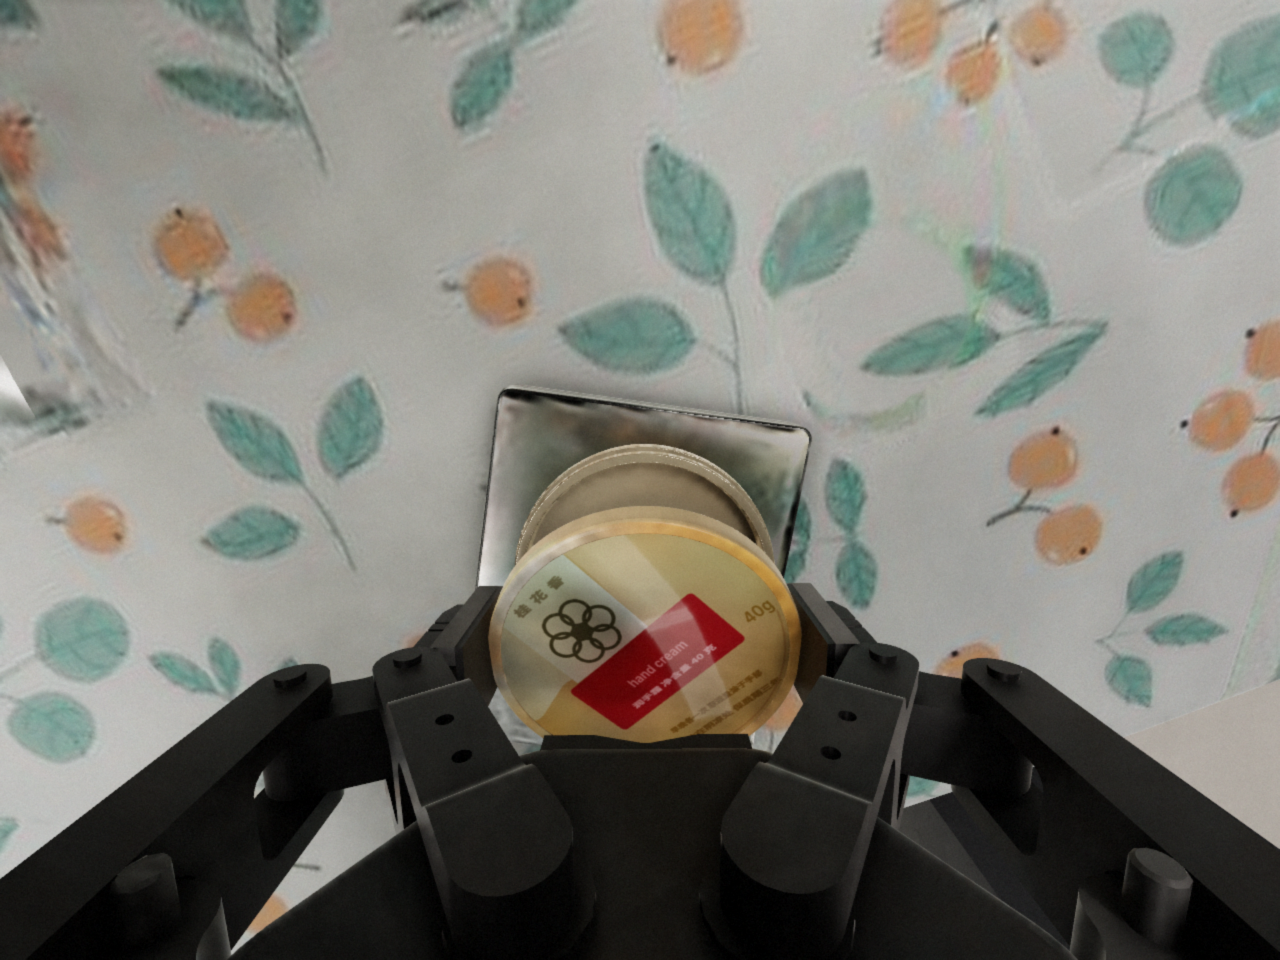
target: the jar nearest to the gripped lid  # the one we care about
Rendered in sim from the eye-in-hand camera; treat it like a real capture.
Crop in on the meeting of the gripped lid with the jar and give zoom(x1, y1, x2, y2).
zoom(410, 410, 910, 910)
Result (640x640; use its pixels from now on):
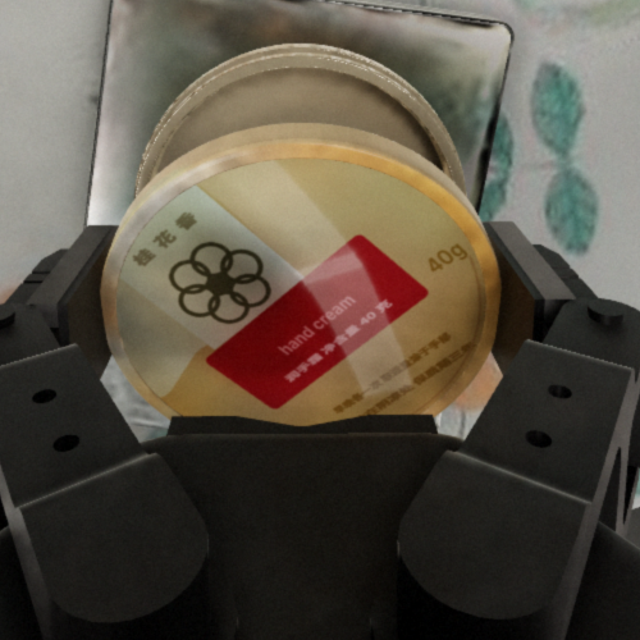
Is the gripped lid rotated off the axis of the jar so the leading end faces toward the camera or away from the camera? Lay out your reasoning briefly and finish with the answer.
If it were straight, the gripped lid would be seen about 26° from end-on
It's seen about 40° from end-on
Its tail end leans 40 - 26 = 14° away from the camera, so its leading end points toward the camera
Answer: Toward
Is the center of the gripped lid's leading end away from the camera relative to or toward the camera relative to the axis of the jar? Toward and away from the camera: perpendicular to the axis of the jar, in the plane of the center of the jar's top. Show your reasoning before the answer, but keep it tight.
Leading end at (300, 293), jar at (301, 222)
Gap along the axis ≈ 14.4 mm
Pushed straight on, it lands at (299, 263)
Its miss has a component of 40.2 px away from the camera
Scale that way ≈ 4.44 px/mm
Offset = 40.2 / 4.44 = 9.1 mm
Answer: Away
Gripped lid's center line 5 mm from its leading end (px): (301, 311)
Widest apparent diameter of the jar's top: 337 px
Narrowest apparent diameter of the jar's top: 319 px
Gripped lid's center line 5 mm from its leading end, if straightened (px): (301, 305)
